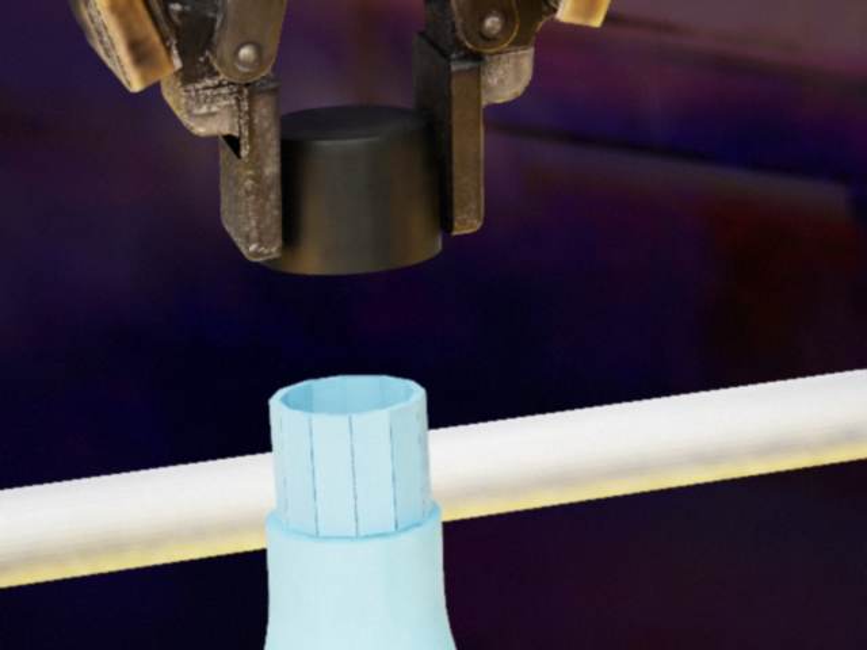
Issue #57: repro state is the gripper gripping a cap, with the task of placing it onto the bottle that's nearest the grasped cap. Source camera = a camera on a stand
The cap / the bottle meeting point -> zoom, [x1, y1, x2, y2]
[120, 30, 530, 440]
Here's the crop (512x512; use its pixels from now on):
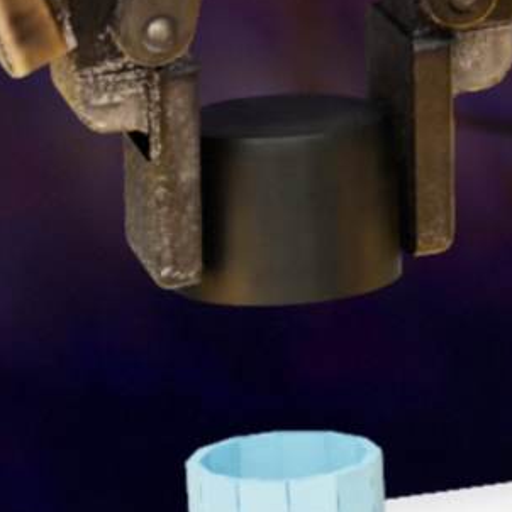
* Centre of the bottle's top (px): (283, 455)
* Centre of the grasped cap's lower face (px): (287, 278)
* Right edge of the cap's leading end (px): (402, 270)
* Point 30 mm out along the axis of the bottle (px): (272, 277)
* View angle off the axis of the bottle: 74.6°
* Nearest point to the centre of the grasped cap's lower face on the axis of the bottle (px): (273, 284)
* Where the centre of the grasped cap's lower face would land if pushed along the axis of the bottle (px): (297, 448)
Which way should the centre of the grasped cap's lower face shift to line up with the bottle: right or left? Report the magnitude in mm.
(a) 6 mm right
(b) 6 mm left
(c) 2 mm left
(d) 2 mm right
c
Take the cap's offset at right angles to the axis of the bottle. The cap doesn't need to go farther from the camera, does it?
No, it doesn't.
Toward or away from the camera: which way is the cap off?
Away from the camera
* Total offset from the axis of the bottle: 4 mm
